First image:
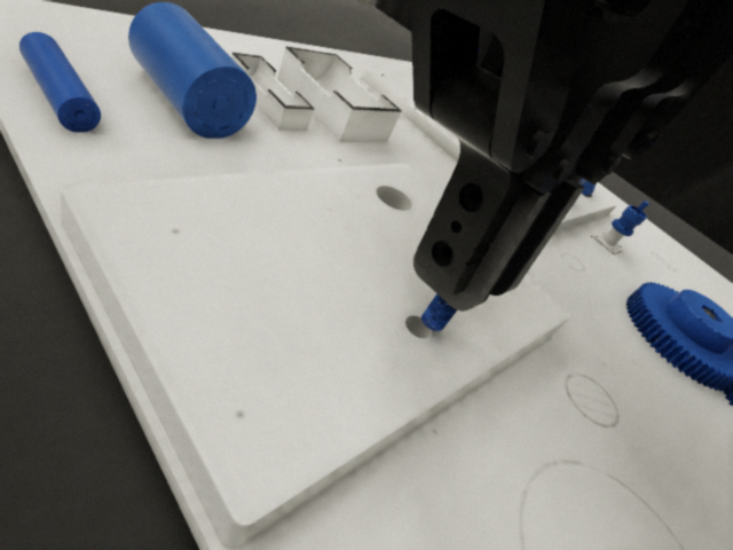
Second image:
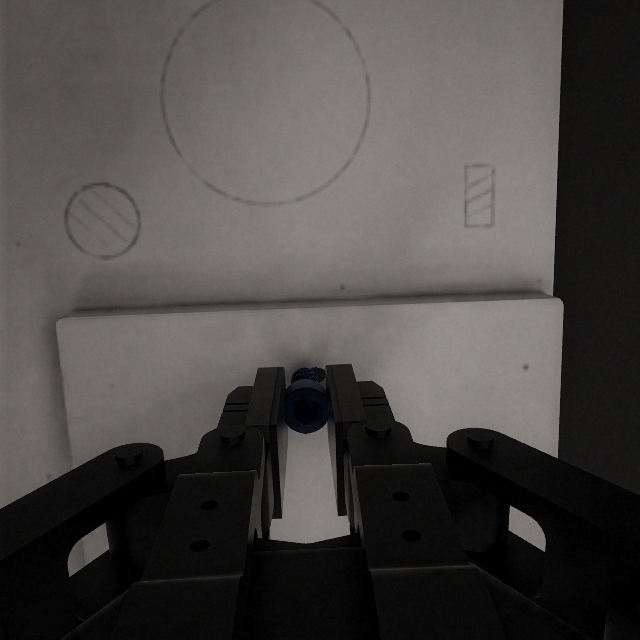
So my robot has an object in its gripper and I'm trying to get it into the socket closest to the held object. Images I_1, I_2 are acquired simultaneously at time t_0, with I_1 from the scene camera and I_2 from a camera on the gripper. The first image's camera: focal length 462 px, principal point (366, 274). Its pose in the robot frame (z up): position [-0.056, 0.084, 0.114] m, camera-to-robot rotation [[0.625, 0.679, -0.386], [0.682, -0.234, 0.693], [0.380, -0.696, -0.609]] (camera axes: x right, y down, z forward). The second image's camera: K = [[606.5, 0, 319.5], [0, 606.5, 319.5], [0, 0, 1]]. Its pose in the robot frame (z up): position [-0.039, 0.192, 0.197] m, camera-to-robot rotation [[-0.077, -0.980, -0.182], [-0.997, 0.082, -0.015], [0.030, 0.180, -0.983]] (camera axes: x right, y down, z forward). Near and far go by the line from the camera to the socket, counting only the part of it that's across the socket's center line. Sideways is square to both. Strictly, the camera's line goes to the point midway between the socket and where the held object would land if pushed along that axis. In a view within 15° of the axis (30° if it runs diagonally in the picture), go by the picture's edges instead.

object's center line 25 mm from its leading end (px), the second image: (305, 407)
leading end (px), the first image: (432, 322)
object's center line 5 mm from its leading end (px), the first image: (439, 311)
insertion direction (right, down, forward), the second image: [-0.03, -0.18, 0.98]
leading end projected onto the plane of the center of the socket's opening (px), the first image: (428, 327)
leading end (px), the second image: (304, 379)
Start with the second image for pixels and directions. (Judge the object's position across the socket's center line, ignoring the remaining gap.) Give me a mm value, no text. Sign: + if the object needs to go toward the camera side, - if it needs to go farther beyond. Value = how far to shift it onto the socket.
-1.6
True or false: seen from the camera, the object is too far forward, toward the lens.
True
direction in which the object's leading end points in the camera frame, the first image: [-0.37, 0.70, 0.61]
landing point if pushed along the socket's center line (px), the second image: (304, 377)
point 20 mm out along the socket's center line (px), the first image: (450, 283)
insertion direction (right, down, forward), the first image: [-0.38, 0.70, 0.61]
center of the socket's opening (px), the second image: (315, 382)
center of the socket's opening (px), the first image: (418, 326)
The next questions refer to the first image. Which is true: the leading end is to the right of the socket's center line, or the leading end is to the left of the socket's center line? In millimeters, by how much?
right, 2.6 mm
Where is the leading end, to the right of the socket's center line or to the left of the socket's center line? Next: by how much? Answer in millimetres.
right, 2.6 mm
